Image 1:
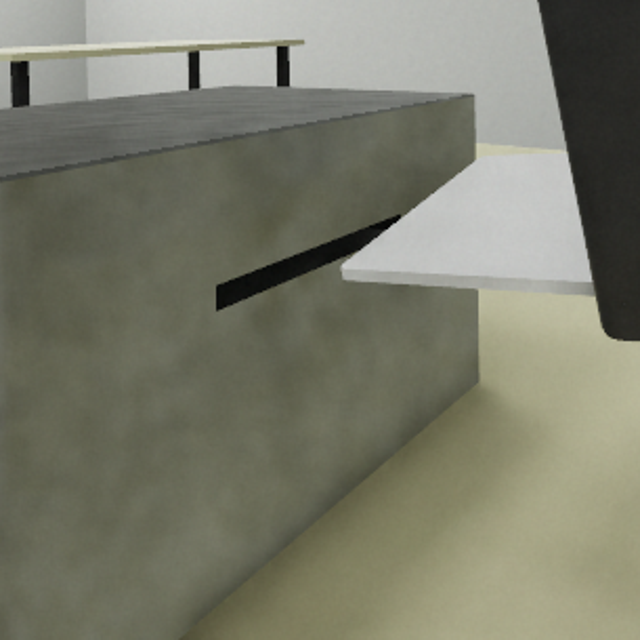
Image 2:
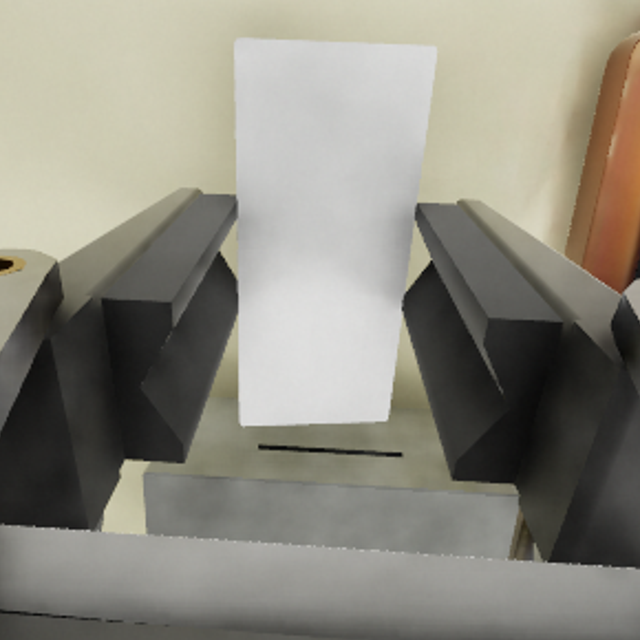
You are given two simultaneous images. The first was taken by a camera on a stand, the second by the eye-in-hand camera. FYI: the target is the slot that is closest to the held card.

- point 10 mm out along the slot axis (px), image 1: (402, 269)
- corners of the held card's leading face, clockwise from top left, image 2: (239, 423), (386, 418), (387, 421), (239, 426)
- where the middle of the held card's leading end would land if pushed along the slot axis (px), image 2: (312, 461)

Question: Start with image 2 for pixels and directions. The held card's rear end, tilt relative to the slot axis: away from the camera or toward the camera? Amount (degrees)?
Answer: toward, 7°

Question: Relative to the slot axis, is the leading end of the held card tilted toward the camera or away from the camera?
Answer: away
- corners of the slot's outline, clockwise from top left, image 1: (215, 285), (400, 213), (400, 232), (216, 311)
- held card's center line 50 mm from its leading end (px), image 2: (328, 195)
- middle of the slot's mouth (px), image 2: (329, 450)

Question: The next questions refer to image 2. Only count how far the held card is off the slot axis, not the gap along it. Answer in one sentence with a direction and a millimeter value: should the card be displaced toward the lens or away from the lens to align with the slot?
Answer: It should be displaced 6 mm away from the lens.

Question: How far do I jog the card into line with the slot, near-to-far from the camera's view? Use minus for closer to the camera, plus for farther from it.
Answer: +6 mm
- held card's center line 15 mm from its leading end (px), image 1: (559, 208)
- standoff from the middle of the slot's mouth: 10 mm
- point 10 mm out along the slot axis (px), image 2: (332, 413)

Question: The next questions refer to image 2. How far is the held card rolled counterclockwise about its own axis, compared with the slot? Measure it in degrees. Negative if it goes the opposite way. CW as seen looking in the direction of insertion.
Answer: +10
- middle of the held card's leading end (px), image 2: (314, 422)
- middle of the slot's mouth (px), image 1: (322, 255)
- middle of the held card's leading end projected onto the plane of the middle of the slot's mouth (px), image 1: (342, 198)
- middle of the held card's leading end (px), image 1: (421, 208)

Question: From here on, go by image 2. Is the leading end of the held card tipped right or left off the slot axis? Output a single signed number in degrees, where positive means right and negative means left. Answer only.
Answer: 0

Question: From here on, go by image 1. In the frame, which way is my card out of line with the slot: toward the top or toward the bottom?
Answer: top
